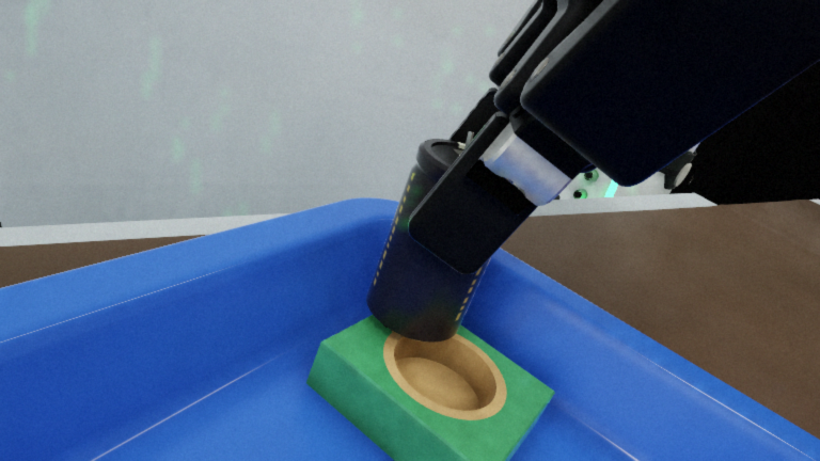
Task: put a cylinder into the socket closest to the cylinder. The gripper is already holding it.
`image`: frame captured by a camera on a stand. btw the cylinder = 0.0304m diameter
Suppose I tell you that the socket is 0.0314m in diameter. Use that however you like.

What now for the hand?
Move the cylinder 16.1 mm to the right and 14.4 mm toward the viewer. Then push it straight in.
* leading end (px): [412, 311]
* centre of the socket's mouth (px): [445, 367]
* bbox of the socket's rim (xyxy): [394, 331, 496, 410]
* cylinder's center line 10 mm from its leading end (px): [422, 285]
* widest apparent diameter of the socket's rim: 111 px
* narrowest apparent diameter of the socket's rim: 65 px
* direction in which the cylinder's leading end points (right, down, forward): [-0.32, 0.85, 0.42]
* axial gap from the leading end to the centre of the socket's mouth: 3.1 mm
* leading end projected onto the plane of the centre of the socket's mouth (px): [408, 319]
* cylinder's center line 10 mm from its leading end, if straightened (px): [423, 285]
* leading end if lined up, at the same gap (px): [449, 359]
